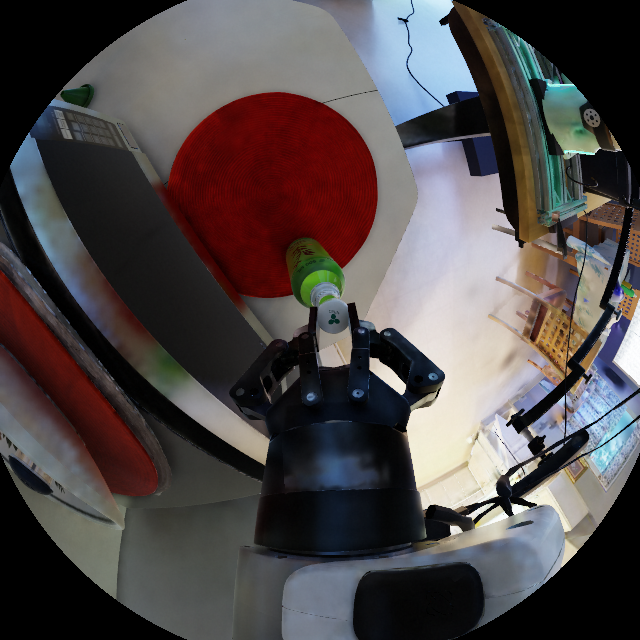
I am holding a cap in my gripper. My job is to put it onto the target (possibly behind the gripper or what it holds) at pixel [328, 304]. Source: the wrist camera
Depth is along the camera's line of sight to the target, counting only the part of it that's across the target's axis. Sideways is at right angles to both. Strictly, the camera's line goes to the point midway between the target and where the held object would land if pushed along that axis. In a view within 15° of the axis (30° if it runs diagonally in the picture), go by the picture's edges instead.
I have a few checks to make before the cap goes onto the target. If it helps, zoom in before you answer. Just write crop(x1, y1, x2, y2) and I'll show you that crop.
crop(280, 260, 380, 360)
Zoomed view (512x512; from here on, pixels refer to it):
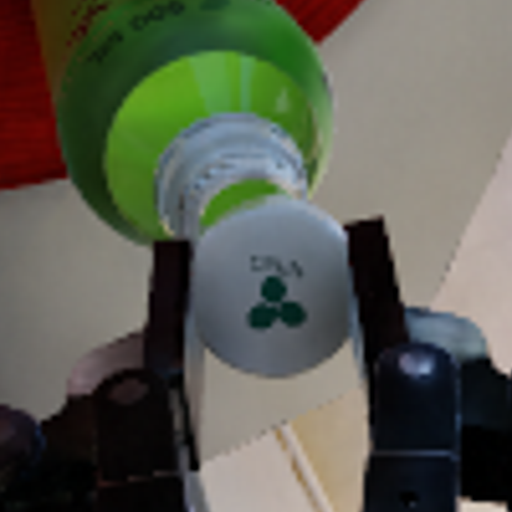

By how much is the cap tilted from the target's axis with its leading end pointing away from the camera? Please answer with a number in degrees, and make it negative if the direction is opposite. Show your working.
Leading end at (275, 277)
10 mm back along its center line: (274, 287)
If it were straight, that would be at (288, 304)
The difference has a component of 18.9 px toward the camera
At about 4.87 px/mm, that's 18.9 / 4.87 = 3.9 mm
Its back end leans asin(3.9 / 10) = 23° that way, so its leading end points away from the camera
Final answer: 23

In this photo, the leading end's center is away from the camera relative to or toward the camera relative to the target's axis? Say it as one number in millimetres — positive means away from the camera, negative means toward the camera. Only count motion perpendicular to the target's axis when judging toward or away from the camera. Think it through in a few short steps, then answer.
Leading end at (275, 277), target at (250, 229)
Gap along the axis ≈ 19.4 mm
Pushed straight on, it lands at (252, 230)
Its miss has a component of 2.5 px away from the camera
Scale that way ≈ 4.5 px/mm
Offset = 2.5 / 4.5 = 0.6 mm
Final answer: 0.6

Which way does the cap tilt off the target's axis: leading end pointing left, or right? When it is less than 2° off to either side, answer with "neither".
Right
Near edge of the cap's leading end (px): (242, 201)
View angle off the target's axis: 29°
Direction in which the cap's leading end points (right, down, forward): [0.07, -0.19, 0.98]
